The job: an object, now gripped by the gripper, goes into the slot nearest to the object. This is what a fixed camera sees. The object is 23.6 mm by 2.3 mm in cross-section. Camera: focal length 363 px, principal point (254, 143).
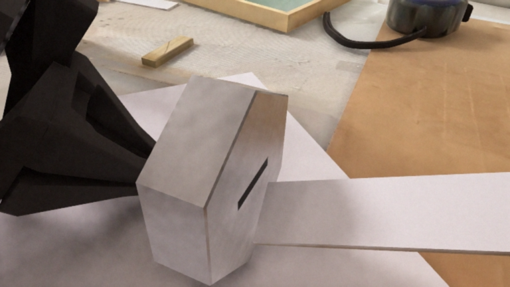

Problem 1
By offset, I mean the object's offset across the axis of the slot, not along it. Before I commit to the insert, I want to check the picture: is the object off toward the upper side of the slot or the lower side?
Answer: It's off toward the lower side in the picture.
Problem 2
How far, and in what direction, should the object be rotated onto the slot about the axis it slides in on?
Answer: 15 degrees clockwise
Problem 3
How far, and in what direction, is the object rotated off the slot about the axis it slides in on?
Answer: 15 degrees counterclockwise
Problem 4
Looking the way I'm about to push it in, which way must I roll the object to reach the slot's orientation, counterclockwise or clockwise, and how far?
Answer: Clockwise, 15°.
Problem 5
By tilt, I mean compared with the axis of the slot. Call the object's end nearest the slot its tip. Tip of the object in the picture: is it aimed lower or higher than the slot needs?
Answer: lower
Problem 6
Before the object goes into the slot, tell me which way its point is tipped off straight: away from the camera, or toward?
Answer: Away
